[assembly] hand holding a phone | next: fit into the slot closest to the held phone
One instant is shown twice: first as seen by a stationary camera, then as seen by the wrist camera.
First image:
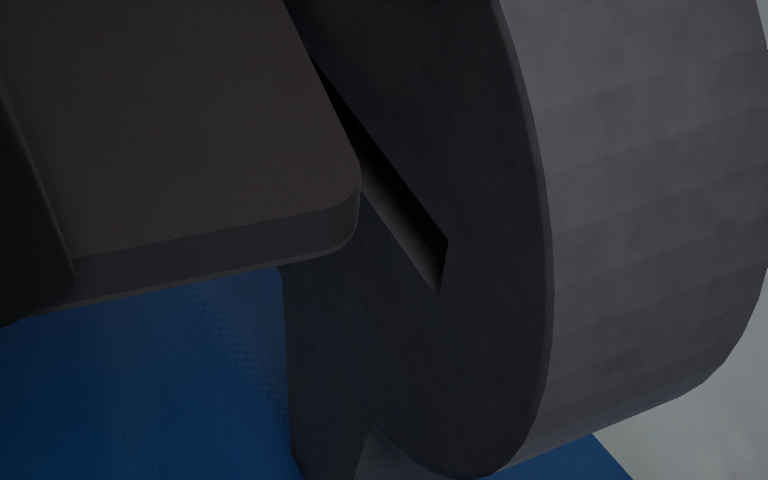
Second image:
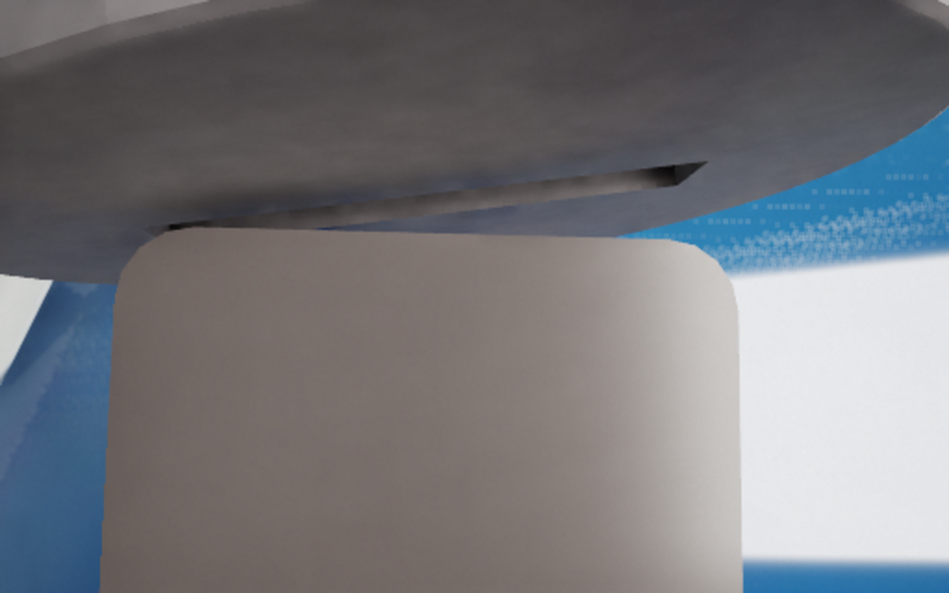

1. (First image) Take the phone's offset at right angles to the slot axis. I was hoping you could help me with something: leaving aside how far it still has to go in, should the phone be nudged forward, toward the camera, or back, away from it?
back

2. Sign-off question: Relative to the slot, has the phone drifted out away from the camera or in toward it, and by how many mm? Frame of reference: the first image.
In toward the camera, 9.8 mm

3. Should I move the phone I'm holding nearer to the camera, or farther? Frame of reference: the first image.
I should move it farther.

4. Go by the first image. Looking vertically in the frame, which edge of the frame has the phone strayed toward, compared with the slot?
The top edge

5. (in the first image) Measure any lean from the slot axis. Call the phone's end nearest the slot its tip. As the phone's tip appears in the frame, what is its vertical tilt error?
Tip tilted down

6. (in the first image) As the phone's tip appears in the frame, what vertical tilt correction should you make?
Tip tilted up

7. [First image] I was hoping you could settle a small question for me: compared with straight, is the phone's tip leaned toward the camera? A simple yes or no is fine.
Yes

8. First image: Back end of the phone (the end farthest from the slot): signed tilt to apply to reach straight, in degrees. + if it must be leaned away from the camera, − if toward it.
-7°
